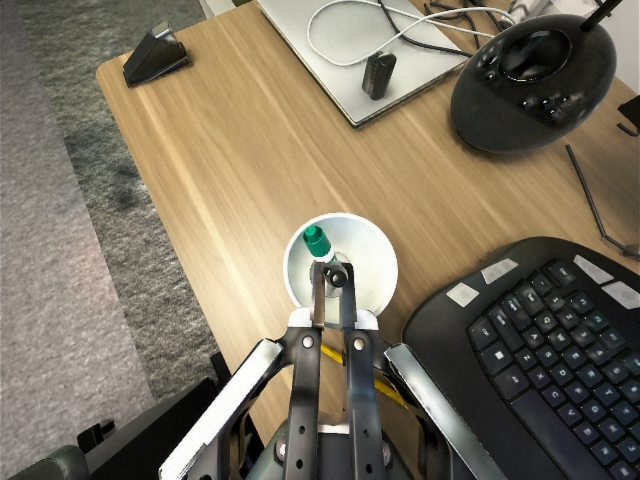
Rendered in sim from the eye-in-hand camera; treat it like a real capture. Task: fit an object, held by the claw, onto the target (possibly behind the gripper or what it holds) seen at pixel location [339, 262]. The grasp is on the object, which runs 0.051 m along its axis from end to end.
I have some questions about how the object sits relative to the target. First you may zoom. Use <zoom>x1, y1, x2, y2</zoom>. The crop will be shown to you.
<zoom>290, 230, 390, 330</zoom>
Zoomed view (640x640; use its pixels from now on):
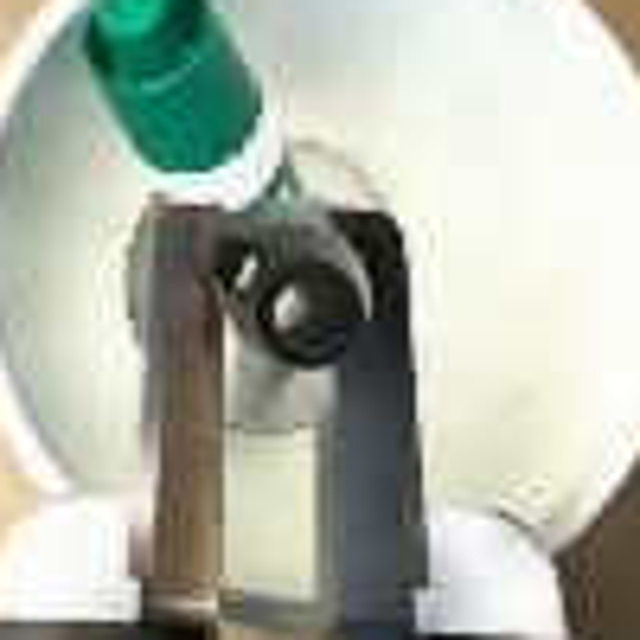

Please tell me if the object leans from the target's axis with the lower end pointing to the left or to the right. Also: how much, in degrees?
right, 1°

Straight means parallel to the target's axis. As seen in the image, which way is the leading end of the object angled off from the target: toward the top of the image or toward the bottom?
top

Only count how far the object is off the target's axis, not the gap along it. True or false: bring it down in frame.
False

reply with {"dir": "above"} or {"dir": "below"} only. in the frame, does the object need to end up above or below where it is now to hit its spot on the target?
{"dir": "above"}

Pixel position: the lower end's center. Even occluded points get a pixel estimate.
[271, 258]

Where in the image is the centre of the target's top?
[314, 208]

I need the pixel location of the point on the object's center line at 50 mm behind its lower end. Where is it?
[308, 313]

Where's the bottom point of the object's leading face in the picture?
[272, 318]

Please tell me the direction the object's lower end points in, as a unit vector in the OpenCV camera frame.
[0.02, 0.08, 1.00]

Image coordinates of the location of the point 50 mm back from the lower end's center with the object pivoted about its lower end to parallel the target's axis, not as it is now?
[319, 209]

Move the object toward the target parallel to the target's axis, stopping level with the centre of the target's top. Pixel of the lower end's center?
[259, 271]

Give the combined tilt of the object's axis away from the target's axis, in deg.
8°
